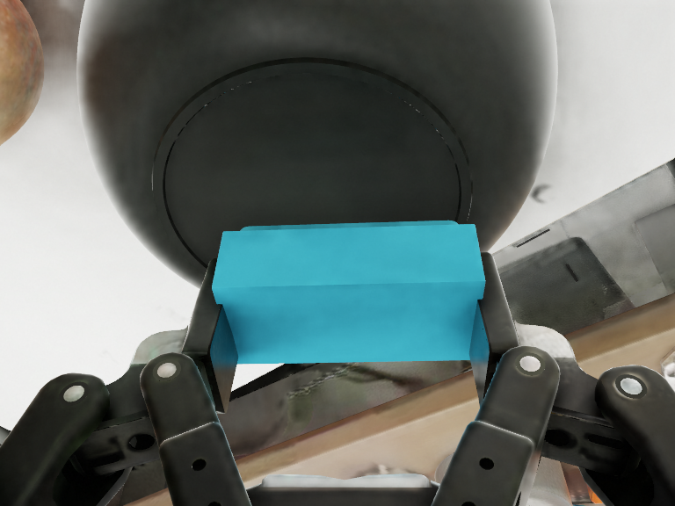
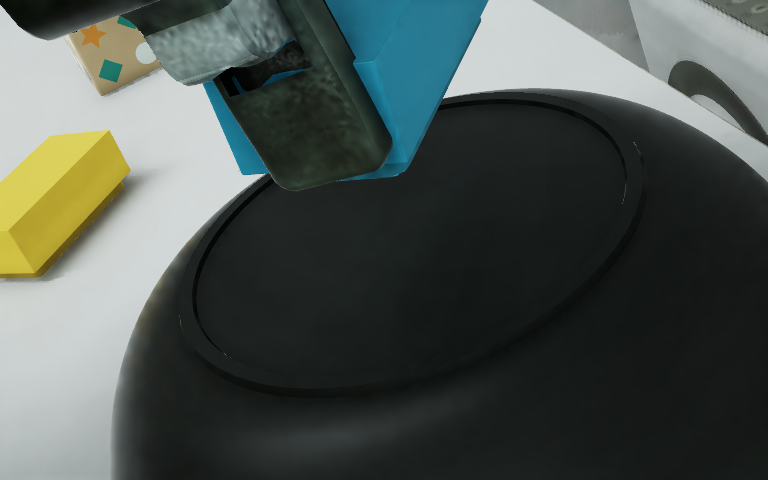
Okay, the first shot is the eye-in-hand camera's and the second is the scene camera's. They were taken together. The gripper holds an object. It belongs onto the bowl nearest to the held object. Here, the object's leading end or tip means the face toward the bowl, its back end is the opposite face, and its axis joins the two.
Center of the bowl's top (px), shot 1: [312, 205]
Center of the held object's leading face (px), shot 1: [350, 257]
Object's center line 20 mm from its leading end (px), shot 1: [349, 314]
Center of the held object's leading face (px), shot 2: [385, 95]
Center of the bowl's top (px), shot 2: [402, 222]
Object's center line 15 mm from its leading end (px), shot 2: [362, 26]
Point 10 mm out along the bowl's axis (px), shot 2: [386, 181]
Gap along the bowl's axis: 22 mm
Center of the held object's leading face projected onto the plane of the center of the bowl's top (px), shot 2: [420, 189]
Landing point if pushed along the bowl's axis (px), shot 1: [350, 205]
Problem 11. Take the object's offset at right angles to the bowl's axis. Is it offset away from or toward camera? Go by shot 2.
Away
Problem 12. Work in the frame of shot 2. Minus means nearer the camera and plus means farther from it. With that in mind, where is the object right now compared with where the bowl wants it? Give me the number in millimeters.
+10 mm
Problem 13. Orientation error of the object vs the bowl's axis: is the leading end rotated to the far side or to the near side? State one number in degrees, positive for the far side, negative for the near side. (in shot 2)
+2
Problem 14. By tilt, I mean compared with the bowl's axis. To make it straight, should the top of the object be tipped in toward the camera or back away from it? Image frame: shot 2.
It should be tipped 2 degrees back away from the camera.
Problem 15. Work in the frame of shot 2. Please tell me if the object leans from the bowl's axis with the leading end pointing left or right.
Left
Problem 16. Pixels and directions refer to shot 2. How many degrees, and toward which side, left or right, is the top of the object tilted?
2 degrees, right
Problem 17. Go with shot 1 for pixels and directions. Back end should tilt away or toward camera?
toward
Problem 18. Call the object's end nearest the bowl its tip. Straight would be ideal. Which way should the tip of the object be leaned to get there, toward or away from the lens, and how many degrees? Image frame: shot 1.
Away from the lens, 2°
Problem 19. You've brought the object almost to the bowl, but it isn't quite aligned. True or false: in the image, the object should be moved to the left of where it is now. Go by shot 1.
True
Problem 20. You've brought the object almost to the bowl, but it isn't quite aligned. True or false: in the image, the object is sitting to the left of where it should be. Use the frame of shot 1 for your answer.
False
